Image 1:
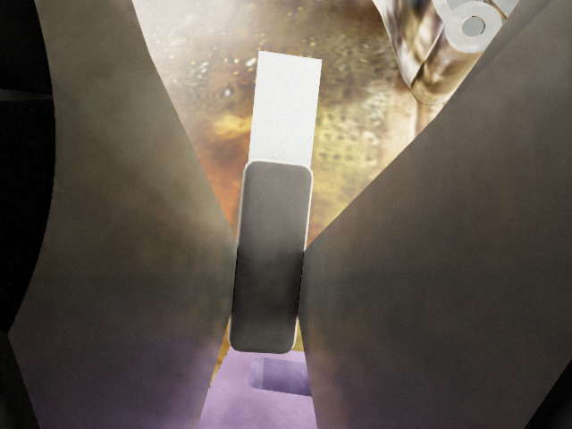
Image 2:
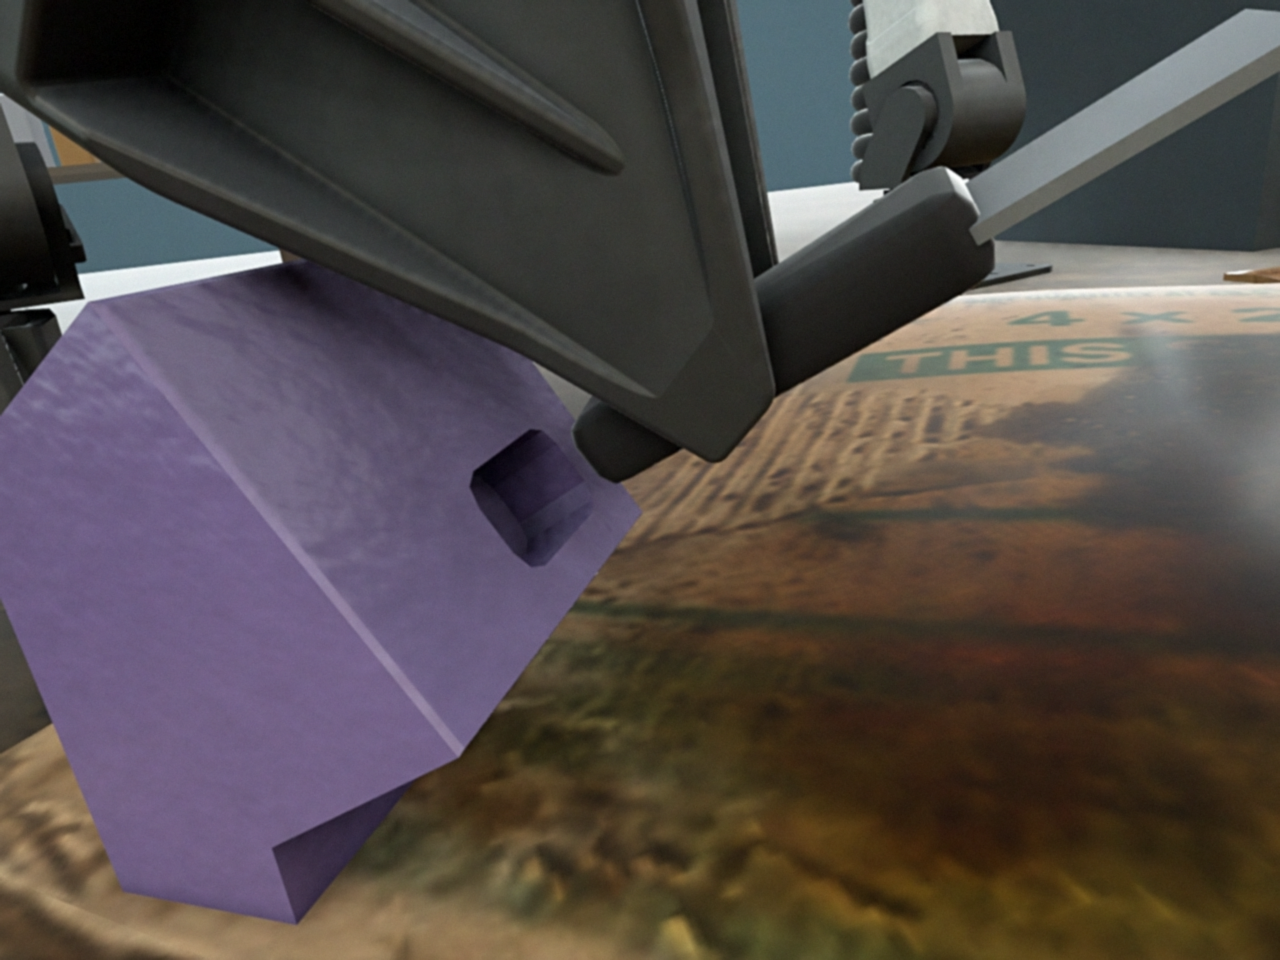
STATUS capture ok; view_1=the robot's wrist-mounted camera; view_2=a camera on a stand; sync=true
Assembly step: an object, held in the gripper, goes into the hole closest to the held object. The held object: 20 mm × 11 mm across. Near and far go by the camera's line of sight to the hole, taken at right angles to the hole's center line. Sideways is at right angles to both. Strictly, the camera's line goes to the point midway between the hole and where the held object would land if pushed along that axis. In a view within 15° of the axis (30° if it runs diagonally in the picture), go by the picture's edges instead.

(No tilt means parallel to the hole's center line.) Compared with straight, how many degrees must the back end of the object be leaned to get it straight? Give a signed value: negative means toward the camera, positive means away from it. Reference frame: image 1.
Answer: -3°

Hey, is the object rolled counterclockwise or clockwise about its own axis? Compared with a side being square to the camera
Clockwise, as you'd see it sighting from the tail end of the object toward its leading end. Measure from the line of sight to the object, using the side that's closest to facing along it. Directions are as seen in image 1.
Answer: counterclockwise

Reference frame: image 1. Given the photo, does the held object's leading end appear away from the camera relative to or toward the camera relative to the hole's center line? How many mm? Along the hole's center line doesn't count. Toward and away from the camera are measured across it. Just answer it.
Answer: toward, 0.4 mm

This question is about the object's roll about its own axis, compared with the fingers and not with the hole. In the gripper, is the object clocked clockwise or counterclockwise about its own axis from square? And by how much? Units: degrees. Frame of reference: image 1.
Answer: counterclockwise, 1 deg

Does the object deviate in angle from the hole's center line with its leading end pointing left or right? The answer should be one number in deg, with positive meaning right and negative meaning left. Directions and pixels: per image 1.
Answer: -1

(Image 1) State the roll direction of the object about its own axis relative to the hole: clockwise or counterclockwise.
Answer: counterclockwise

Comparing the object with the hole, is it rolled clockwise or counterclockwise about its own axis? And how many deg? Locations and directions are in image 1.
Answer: counterclockwise, 10 deg

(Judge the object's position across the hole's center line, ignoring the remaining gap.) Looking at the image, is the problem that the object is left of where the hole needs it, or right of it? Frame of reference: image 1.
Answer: It's left of it.
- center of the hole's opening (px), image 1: (287, 375)
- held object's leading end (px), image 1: (260, 347)
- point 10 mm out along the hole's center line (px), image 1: (290, 344)
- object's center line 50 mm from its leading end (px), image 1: (277, 182)
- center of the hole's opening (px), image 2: (537, 493)
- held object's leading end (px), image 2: (599, 436)
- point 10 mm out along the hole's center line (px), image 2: (589, 458)
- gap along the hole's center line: 8.4 mm
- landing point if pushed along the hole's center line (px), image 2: (557, 464)
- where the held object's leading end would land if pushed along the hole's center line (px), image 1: (258, 373)

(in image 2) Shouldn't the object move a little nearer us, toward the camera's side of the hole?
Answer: Yes

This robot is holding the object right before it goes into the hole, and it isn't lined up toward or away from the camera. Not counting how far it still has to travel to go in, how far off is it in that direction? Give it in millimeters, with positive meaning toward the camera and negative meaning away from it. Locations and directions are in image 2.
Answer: -8.8 mm
